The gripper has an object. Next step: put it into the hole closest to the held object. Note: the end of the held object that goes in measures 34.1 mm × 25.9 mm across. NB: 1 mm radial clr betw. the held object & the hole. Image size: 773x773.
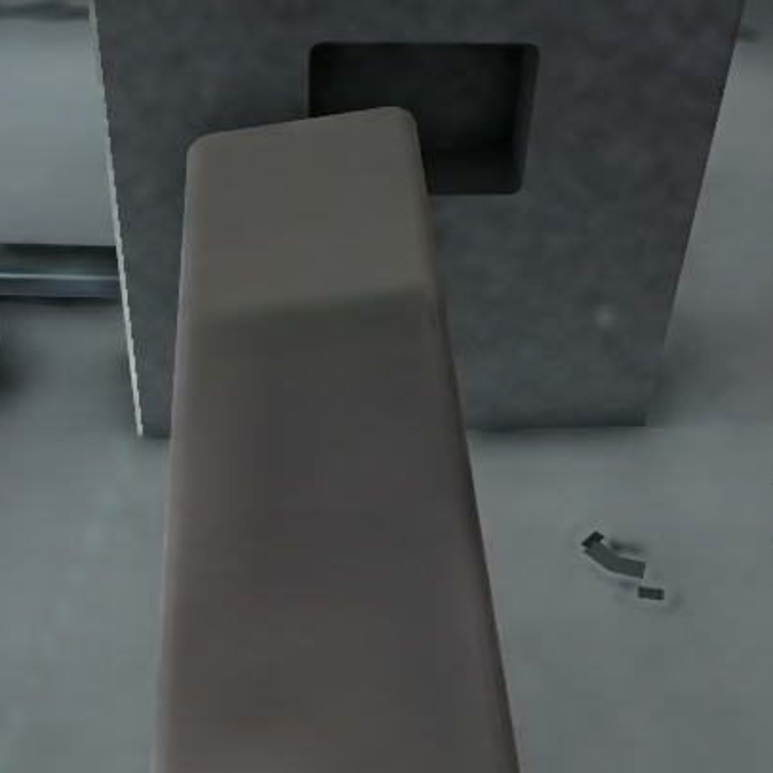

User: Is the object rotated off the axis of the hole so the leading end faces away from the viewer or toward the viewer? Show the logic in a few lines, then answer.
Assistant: If it were straight, the object would be seen about 34° from end-on
It's seen about 32° from end-on
Its tail end leans 34 - 32 = 2° toward the viewer, so its leading end points away from the viewer
Answer: Away
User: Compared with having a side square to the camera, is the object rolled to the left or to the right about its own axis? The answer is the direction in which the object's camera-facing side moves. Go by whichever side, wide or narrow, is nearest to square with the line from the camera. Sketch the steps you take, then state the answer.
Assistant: Across its leading end, its midline runs from [211, 206] to [416, 174]
Square to the camera, that would run from [209, 193] to [417, 188]
So it's rolled about 8° to the left
Answer: Left
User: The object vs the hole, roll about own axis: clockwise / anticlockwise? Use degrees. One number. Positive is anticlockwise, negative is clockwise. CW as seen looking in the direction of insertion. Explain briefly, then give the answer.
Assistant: Across its leading end, its midline runs from [211, 206] to [416, 174]
Matched to the hole, that would run from [208, 190] to [417, 191]
So it's rolled about 10° anticlockwise
Answer: +10
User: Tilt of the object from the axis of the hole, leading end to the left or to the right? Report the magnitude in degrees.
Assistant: Right, 1 degree
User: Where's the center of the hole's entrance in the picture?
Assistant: [420, 122]
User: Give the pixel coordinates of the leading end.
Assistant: [313, 190]
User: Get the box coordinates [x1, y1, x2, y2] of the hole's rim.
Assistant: [308, 42, 541, 195]
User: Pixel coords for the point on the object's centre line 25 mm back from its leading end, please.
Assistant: [316, 286]
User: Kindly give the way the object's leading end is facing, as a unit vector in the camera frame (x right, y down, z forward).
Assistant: [-0.06, -0.70, 0.71]
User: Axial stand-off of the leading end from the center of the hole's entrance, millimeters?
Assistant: 16.4 mm
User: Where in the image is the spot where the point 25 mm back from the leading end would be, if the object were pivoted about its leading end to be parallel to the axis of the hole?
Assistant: [319, 291]
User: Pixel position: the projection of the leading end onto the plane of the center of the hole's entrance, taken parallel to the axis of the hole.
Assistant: [310, 132]
